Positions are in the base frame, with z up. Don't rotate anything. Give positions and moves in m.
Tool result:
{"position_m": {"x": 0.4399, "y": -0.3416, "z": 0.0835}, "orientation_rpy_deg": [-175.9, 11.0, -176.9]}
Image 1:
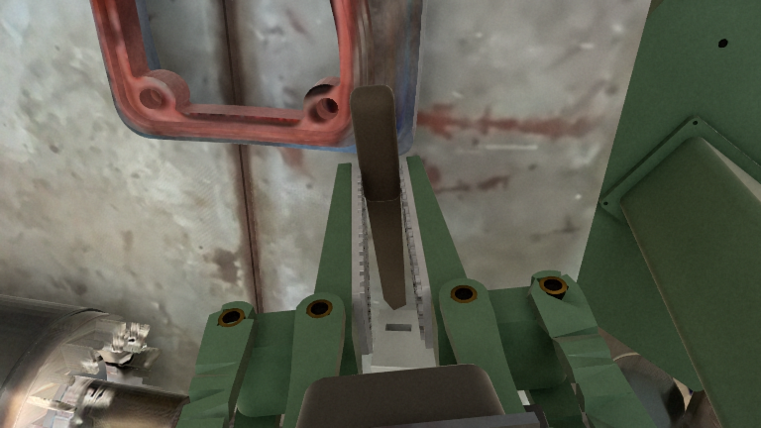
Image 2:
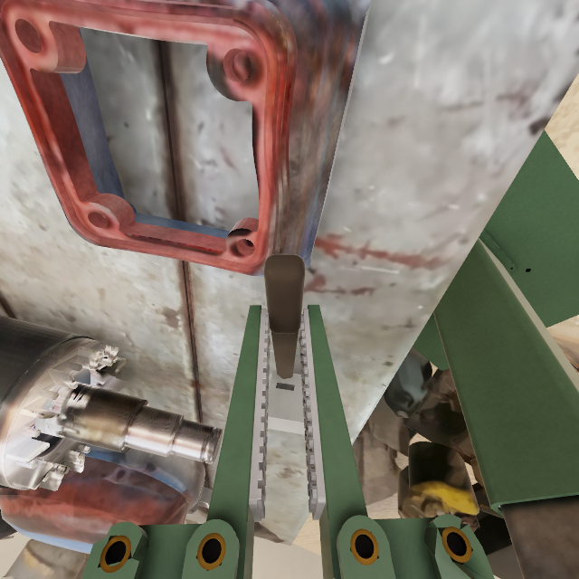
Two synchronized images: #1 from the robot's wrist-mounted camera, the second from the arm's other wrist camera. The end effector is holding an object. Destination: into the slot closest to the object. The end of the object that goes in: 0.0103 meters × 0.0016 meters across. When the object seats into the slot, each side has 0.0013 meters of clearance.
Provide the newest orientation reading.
[-175.9, 11.0, -176.9]

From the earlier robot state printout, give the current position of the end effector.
{"x": 0.4399, "y": -0.3416, "z": 0.0835}
